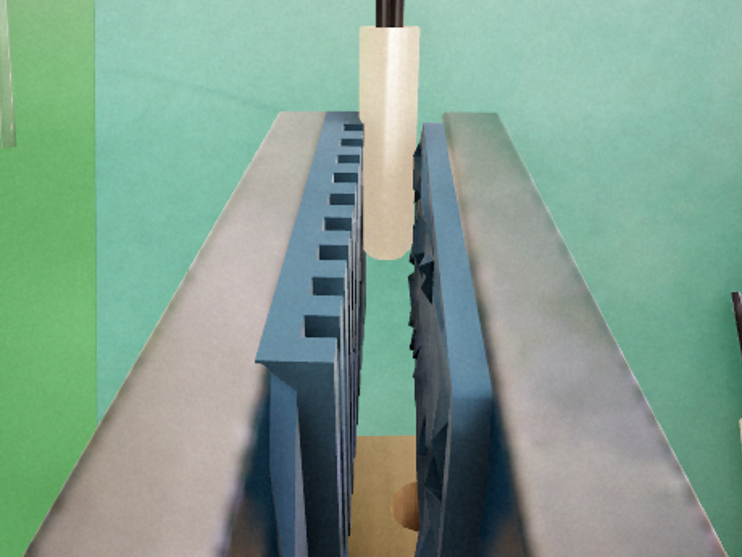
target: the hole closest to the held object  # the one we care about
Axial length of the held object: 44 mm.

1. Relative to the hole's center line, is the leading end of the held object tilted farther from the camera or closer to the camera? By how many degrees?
2.5° closer
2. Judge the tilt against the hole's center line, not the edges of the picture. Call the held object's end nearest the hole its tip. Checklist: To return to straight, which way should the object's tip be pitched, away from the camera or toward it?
The tip should be pitched 2.5° away from the camera.
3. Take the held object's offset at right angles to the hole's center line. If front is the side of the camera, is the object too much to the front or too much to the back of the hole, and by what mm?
Too much to the back, 9.1 mm.
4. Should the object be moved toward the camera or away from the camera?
toward the camera
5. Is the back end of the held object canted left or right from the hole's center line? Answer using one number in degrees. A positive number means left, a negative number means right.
-3.1
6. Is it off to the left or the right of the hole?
left
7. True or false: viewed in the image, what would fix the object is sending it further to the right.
True
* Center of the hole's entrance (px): (422, 505)
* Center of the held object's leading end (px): (385, 253)
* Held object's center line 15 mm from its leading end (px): (388, 112)
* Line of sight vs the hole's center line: 46.2°
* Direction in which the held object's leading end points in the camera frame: [0.00, 0.94, 0.34]
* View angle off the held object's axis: 69.5°
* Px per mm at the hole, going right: 9.2
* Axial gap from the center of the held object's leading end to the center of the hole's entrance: 26.3 mm
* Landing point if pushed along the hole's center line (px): (394, 450)
